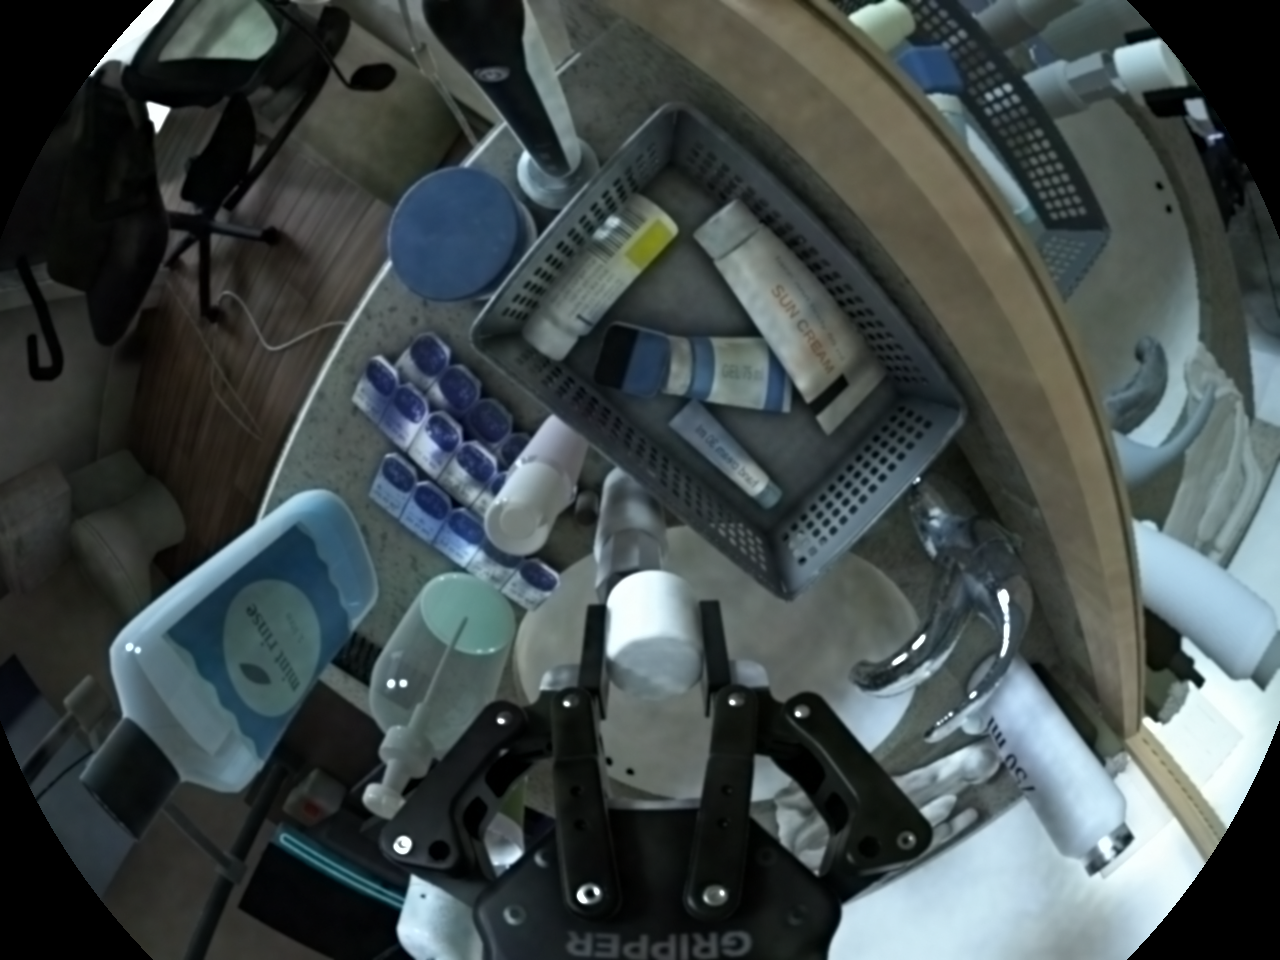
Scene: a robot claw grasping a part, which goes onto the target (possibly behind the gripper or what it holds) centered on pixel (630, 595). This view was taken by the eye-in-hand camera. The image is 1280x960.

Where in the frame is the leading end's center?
(652, 605)
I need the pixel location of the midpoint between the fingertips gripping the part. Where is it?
(655, 619)
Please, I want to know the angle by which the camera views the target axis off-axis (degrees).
35
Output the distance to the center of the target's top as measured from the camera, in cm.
19.2 cm
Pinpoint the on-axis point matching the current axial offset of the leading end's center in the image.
(630, 612)
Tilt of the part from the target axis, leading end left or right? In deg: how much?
0 degrees
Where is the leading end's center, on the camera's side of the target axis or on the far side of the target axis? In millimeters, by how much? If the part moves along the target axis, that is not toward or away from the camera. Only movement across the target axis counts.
3.3 mm to the camera's side
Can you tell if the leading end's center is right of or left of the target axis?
Right
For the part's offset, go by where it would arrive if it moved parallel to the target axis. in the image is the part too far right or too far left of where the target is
too far right
